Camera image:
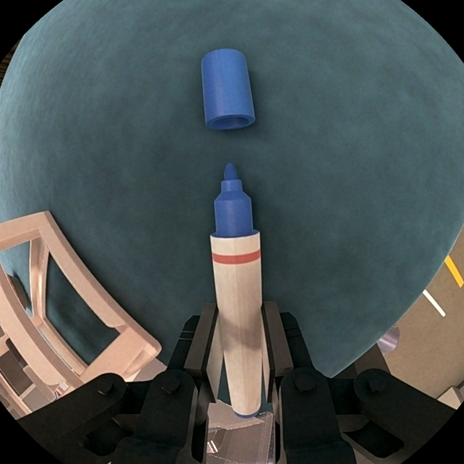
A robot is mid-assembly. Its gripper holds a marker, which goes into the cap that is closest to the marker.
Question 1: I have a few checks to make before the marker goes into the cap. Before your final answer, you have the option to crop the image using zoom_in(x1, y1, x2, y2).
zoom_in(140, 80, 310, 250)
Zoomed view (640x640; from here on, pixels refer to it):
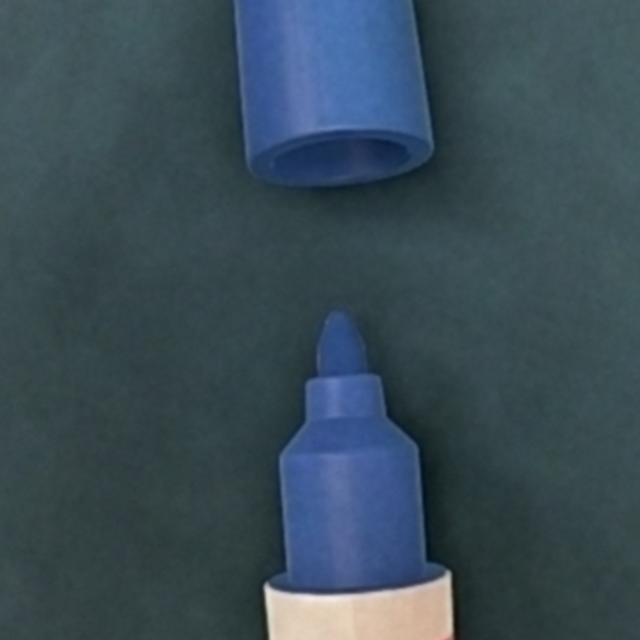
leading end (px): (338, 311)
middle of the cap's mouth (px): (340, 161)
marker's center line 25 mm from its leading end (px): (356, 569)
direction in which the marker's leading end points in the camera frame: [-0.07, -0.98, -0.16]
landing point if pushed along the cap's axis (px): (321, 152)
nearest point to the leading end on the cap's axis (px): (356, 313)
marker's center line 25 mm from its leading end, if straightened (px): (363, 565)
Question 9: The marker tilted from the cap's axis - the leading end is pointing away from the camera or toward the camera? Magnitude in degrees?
away, 4°
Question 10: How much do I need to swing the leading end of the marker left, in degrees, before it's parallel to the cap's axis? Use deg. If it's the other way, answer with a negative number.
1
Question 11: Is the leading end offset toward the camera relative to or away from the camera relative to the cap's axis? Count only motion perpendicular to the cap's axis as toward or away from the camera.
toward
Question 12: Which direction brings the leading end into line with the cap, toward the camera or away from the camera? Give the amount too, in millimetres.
away, 3.7 mm
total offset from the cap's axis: 4.1 mm
